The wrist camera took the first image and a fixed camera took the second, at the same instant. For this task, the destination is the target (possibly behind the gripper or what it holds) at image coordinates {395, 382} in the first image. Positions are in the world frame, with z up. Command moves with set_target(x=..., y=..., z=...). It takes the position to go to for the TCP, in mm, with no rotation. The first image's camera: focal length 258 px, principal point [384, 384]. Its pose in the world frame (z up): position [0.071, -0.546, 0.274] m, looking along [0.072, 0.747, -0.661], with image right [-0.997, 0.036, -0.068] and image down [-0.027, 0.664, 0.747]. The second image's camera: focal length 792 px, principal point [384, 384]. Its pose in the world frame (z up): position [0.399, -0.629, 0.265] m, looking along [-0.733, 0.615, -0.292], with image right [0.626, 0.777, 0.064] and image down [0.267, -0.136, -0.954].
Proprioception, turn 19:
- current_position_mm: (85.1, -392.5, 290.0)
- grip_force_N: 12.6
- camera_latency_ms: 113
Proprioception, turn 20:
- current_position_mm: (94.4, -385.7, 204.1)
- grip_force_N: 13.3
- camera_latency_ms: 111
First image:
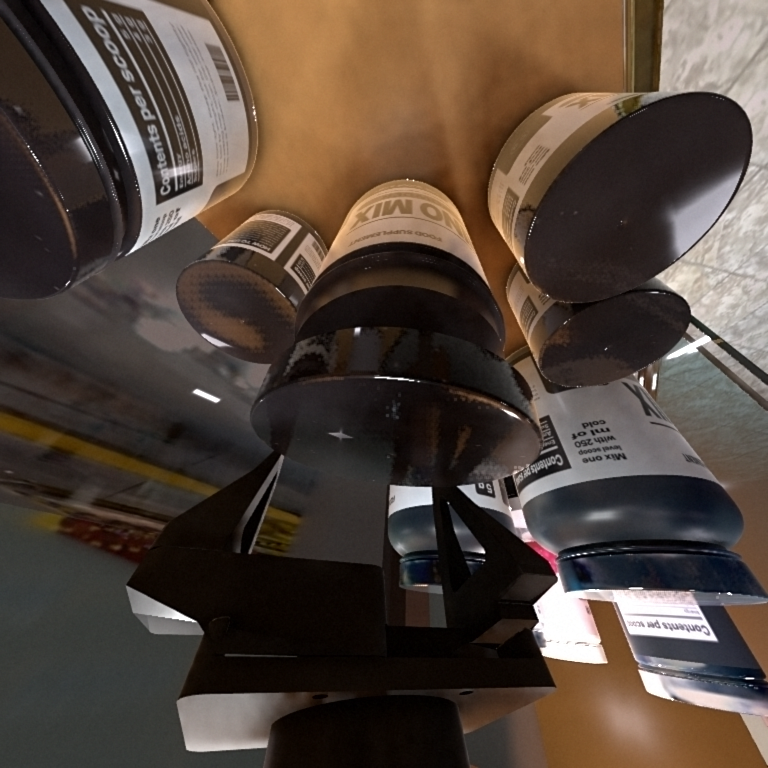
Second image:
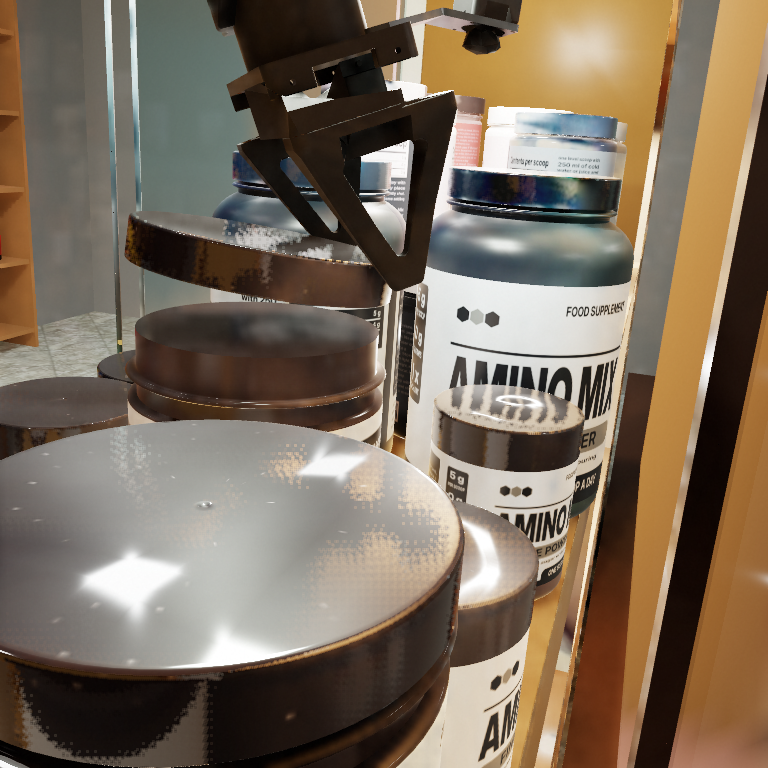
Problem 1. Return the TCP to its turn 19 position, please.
set_target(x=85.1, y=-392.5, z=290.0)
